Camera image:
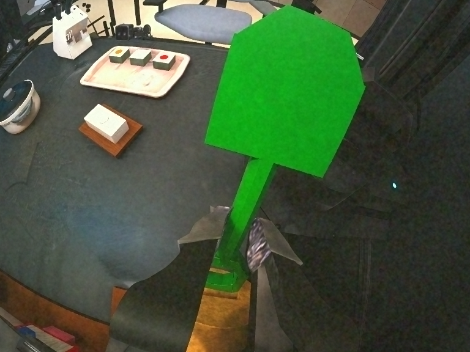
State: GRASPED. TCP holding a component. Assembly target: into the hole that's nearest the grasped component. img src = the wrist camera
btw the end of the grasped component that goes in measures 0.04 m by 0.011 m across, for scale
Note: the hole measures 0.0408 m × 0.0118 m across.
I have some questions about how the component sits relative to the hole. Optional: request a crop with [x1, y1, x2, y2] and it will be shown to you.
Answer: [40, 82, 310, 352]
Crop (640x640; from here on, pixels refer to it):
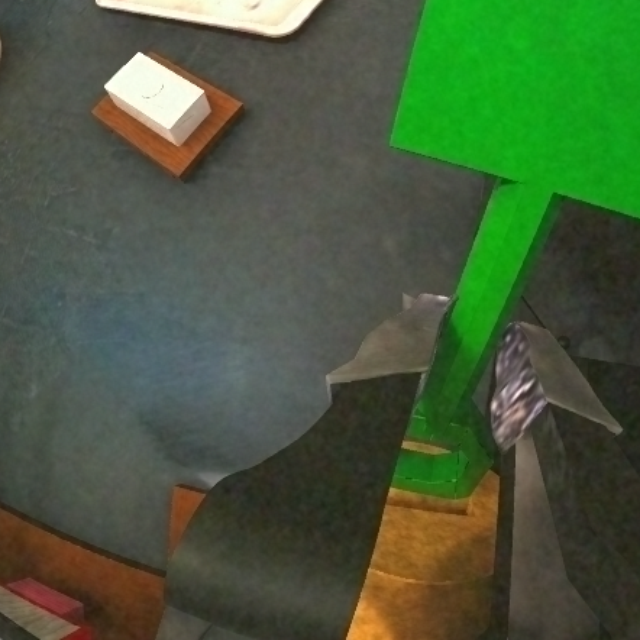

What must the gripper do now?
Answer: Swing the component's tail end 6° left and 26° farther from the camera, pivoting on its leading end. Move the component 0.5 cm right and 0.8 cm farther from the camera. Then guide it straight in.
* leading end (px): (408, 476)
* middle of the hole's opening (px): (416, 499)
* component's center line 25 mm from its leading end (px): (425, 439)
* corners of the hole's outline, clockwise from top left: (361, 480), (471, 497), (474, 516), (357, 499)
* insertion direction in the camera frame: [-0.22, 0.97, 0.08]
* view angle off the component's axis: 29°
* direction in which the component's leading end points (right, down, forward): [-0.27, 0.82, 0.51]
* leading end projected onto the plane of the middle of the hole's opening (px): (400, 509)
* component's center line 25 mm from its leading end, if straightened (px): (422, 413)
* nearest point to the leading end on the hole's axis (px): (424, 467)
